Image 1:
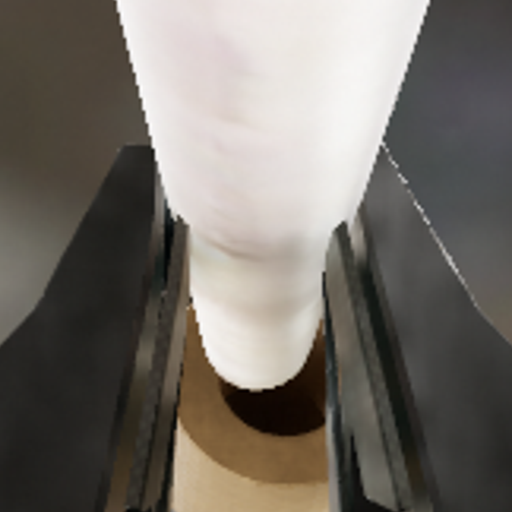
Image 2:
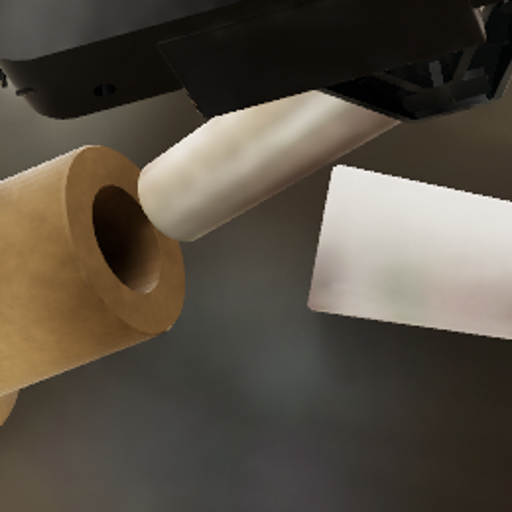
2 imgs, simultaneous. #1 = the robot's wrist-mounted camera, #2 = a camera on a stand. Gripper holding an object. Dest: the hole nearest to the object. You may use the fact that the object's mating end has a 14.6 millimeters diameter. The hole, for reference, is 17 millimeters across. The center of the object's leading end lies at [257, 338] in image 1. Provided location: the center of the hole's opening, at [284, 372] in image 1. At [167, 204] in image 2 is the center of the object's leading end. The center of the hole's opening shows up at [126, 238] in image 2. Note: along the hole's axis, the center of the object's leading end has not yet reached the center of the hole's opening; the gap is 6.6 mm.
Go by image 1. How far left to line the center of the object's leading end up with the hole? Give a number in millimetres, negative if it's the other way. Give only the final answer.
-4.2

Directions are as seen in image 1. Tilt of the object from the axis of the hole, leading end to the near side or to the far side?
Far side

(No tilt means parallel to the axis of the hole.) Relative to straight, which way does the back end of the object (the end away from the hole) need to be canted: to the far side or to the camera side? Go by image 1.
Far side

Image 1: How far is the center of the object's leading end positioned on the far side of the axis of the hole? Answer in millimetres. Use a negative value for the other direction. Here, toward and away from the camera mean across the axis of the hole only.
+1.0

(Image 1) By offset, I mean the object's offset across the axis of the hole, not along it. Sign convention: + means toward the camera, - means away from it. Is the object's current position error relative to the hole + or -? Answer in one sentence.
The error is -.
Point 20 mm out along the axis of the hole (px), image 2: [238, 193]
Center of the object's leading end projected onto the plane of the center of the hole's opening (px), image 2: [131, 219]
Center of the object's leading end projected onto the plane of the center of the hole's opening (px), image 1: [253, 358]
